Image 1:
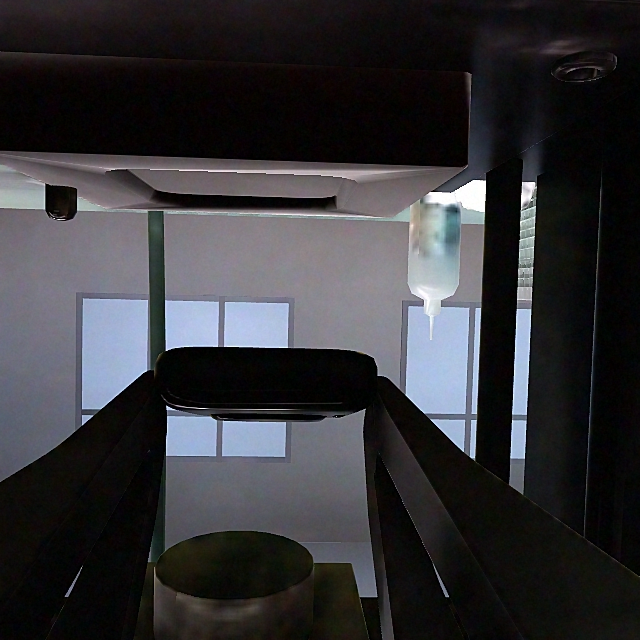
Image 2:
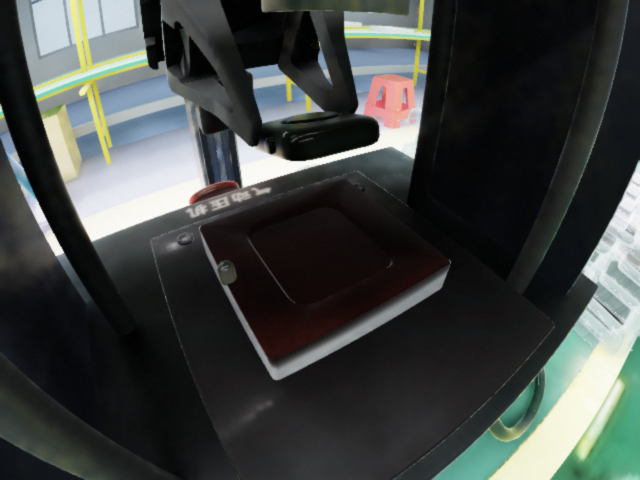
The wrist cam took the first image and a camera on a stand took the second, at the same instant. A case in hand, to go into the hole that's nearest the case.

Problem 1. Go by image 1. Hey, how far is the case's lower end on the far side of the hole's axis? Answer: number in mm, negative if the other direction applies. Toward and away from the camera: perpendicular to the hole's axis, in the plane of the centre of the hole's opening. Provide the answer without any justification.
-16.0

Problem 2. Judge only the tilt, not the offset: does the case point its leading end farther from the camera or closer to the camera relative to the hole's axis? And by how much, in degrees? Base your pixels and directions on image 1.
Farther, 13°

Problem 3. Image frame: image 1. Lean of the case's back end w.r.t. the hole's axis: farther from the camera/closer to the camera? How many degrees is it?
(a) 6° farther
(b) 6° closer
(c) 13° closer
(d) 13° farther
c

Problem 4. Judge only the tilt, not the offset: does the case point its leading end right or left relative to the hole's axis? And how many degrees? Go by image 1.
Right, 1°

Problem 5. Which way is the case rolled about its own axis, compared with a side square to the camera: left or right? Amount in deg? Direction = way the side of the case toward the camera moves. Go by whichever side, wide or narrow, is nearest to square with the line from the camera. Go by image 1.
Left, 2°

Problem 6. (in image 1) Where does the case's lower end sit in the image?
(269, 361)

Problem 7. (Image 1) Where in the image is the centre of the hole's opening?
(240, 193)

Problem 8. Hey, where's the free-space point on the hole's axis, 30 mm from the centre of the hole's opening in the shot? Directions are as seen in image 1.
(237, 330)

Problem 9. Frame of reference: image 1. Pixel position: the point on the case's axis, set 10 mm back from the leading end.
(268, 413)

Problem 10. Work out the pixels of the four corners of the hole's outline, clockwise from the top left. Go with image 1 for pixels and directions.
(91, 167), (363, 176), (340, 211), (155, 205)

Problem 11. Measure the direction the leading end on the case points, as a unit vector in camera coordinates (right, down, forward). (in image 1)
[0.01, -0.98, 0.18]

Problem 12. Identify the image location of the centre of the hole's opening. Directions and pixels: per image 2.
(317, 242)

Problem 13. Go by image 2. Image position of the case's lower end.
(313, 144)

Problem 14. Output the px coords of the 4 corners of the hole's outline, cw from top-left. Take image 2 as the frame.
(239, 228), (332, 196), (404, 258), (296, 311)

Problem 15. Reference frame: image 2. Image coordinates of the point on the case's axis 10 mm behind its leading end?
(310, 119)

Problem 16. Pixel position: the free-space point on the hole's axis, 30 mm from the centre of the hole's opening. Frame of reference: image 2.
(317, 177)

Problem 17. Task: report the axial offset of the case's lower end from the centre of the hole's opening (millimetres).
34.9 mm

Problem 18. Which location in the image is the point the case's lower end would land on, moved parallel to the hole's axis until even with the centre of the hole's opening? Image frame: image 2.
(314, 217)

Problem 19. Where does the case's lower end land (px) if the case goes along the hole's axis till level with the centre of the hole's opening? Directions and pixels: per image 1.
(273, 183)
